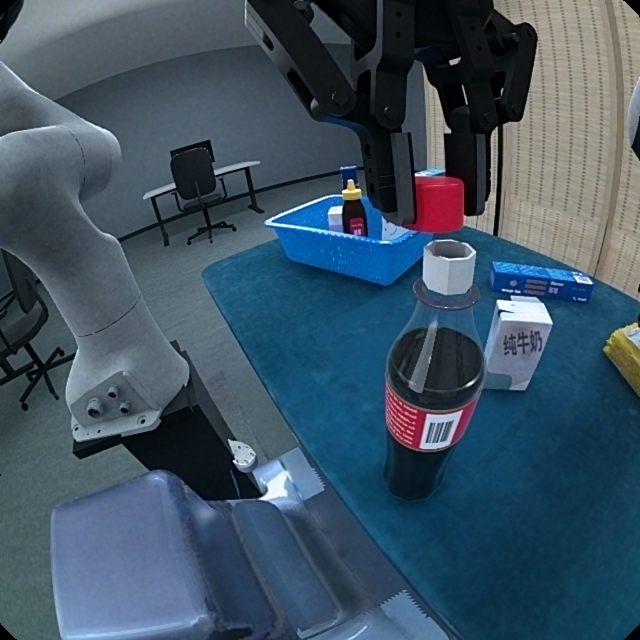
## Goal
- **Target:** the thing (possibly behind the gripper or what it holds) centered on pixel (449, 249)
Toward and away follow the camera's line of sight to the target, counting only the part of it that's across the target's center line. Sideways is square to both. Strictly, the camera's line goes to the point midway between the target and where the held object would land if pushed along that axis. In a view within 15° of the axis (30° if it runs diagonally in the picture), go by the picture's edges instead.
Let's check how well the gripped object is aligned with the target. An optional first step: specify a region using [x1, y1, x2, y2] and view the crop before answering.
[350, 160, 520, 330]
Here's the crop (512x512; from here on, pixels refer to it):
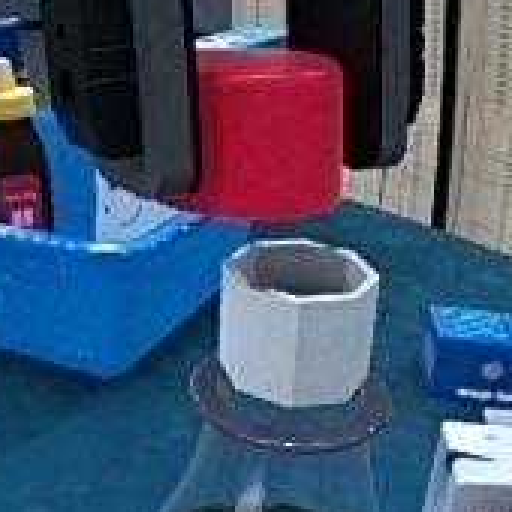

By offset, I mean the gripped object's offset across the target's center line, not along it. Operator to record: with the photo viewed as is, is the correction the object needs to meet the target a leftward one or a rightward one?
Rightward

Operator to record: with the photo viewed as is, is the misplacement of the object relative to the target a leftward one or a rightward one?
Leftward
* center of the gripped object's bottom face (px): (244, 189)
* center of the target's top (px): (300, 268)
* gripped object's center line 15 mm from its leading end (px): (241, 92)
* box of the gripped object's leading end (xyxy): [146, 164, 342, 219]
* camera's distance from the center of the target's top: 14.6 cm
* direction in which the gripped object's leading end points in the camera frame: [0.15, 0.83, 0.54]
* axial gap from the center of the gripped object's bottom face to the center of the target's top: 11.6 mm
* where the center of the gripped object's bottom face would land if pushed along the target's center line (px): (242, 259)
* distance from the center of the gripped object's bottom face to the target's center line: 9.4 mm
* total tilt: 3 degrees
